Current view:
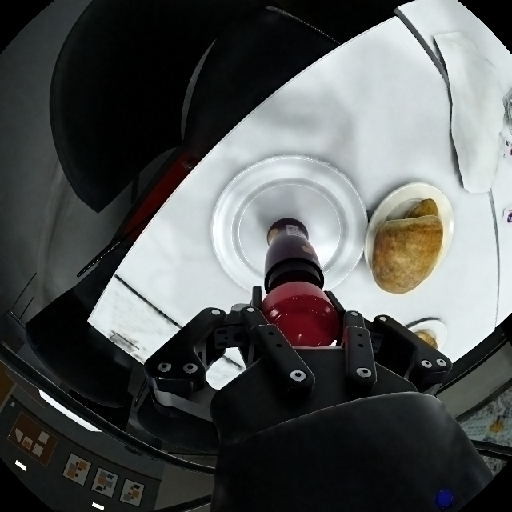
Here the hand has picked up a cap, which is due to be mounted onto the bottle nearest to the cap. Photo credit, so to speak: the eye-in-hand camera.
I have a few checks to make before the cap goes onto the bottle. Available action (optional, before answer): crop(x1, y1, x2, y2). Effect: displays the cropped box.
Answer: crop(220, 240, 350, 370)
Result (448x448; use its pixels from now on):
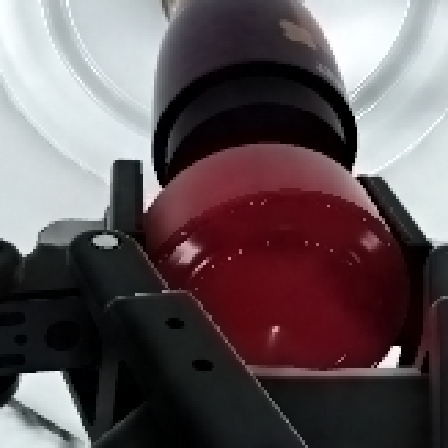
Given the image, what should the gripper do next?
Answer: Tilt the cap's rear end 5° left and 12° farther from the camera, pivoting on its leading end. Shift the cap 2.1 mm right. Then slide it straight on.
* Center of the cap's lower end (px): (258, 257)
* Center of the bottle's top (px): (259, 182)
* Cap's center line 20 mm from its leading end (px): (273, 314)
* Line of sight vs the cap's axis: 32°
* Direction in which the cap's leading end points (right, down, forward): [0.02, -0.27, 0.96]
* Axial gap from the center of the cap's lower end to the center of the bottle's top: 23.7 mm
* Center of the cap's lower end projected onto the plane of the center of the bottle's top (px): (250, 184)
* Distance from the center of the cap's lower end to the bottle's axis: 2.1 mm
